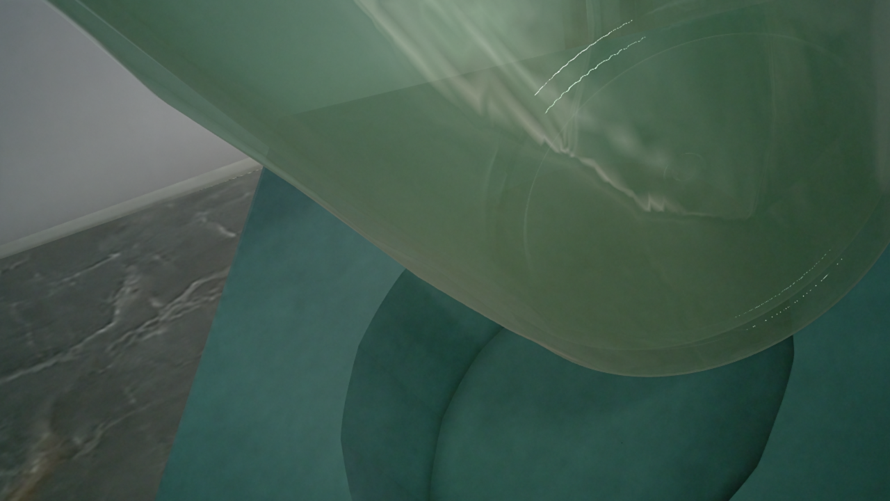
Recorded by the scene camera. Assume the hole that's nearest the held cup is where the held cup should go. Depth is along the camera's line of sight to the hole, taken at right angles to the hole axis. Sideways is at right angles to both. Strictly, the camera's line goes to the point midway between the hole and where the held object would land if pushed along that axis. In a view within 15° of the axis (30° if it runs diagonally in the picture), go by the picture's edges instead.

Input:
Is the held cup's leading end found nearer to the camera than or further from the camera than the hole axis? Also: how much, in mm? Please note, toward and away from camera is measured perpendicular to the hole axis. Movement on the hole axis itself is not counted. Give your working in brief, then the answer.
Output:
Leading end at (690, 181), hole at (547, 362)
Gap along the axis ≈ 10.8 mm
Pushed straight in, it lands at (717, 225)
Its miss has a component of 10.2 px further from the camera
Scale that way ≈ 5.53 px/mm
Offset = 10.2 / 5.53 = 1.8 mm
Answer: Further, 1.8 mm
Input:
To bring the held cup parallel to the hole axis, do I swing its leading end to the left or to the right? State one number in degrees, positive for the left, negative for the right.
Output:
1
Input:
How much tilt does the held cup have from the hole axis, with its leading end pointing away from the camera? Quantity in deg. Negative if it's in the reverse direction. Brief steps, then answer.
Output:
If it were straight, the held cup would be seen about 42° from end-on
It's seen about 42° from end-on
Its rear end leans 42 - 42 = 0°
Answer: 0
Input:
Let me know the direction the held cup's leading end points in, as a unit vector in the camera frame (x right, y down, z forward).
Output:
[0.51, 0.52, 0.69]
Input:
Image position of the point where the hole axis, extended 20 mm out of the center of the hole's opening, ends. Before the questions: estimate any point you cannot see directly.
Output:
(481, 291)
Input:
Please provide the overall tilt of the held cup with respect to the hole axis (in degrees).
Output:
1 deg
